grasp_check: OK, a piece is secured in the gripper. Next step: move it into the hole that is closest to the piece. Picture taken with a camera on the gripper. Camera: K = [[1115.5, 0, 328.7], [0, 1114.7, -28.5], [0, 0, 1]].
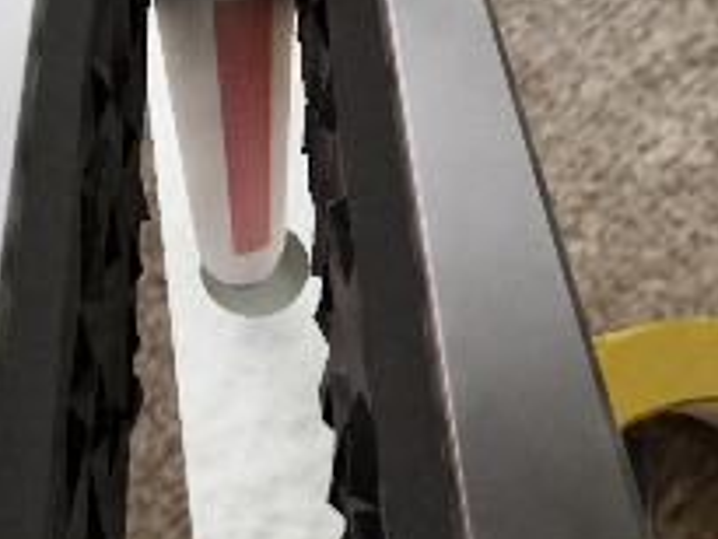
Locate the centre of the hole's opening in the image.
(255, 266)

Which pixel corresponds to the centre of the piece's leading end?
(242, 265)

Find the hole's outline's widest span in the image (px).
111

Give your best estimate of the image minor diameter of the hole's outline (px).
97

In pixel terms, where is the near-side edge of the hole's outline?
(257, 317)

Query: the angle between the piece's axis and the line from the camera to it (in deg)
17

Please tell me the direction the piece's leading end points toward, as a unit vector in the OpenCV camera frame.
[-0.05, 0.52, 0.85]

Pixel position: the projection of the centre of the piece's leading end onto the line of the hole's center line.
(255, 262)

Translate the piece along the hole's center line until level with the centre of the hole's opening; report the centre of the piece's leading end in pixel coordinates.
(242, 269)

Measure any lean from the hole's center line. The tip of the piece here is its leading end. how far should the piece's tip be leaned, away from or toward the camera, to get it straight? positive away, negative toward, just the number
-14°

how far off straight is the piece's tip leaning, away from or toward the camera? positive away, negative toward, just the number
+14°
